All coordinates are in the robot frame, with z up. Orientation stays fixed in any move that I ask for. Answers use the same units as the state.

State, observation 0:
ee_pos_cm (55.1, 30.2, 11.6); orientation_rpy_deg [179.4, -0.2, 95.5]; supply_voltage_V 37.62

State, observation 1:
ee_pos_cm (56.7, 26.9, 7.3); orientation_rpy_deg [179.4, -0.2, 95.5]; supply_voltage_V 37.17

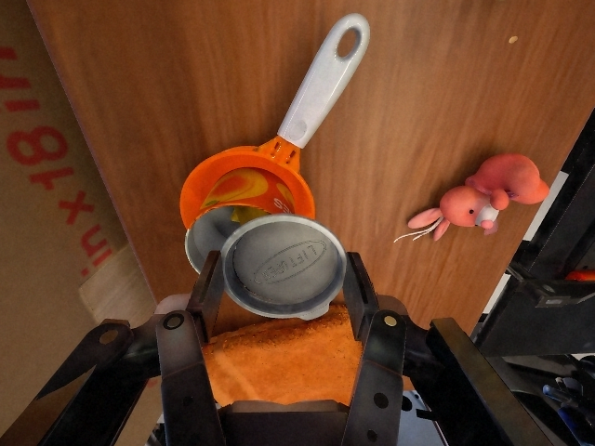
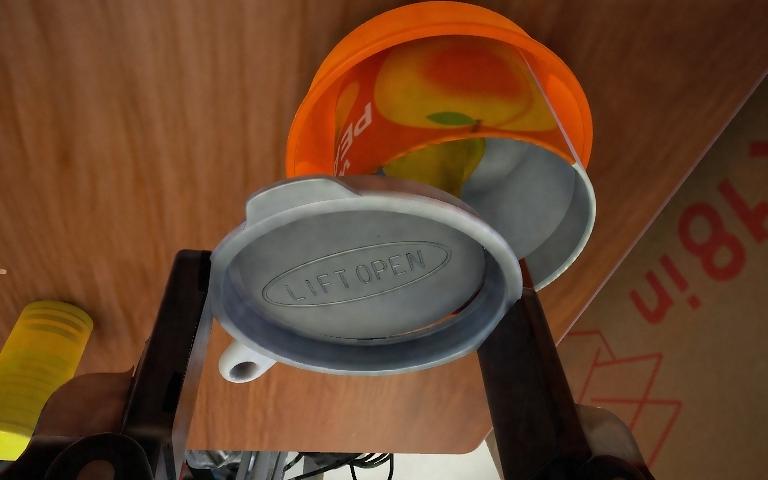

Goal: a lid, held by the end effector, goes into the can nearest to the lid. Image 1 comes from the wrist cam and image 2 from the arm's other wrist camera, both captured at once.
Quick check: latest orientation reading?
[179.4, -0.2, 95.5]
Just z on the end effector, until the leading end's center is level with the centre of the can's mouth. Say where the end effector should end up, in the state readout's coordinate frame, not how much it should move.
(56.7, 26.9, 6.2)
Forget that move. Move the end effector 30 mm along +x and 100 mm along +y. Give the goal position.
(59.7, 36.9, 7.3)
